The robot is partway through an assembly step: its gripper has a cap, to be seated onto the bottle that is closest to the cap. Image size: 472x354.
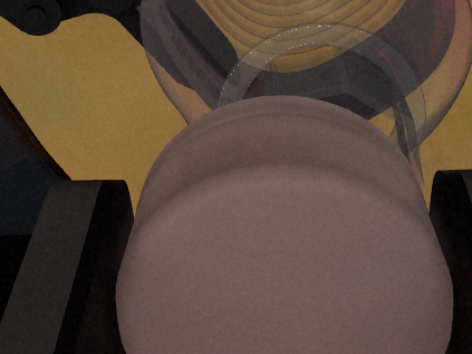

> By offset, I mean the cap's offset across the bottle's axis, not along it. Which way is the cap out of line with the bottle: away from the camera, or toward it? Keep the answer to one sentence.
It is out of line toward the camera.
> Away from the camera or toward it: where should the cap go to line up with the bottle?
Away from it
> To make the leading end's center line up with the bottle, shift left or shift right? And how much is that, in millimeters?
right, 6.4 mm
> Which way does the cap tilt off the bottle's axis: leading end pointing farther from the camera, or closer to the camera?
farther
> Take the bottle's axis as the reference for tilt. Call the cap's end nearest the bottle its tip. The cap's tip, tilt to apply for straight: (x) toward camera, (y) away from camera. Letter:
x
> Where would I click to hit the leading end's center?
(279, 226)
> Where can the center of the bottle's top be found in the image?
(327, 172)
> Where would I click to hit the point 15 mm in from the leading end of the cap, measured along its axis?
(281, 310)
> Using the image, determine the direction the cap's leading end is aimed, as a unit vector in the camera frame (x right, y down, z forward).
[0.06, -0.39, 0.92]
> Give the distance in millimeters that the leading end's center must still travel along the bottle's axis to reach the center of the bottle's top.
18.5 mm
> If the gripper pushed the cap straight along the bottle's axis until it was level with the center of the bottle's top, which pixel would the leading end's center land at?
(277, 150)
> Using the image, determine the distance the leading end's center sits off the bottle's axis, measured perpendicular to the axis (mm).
7.6 mm
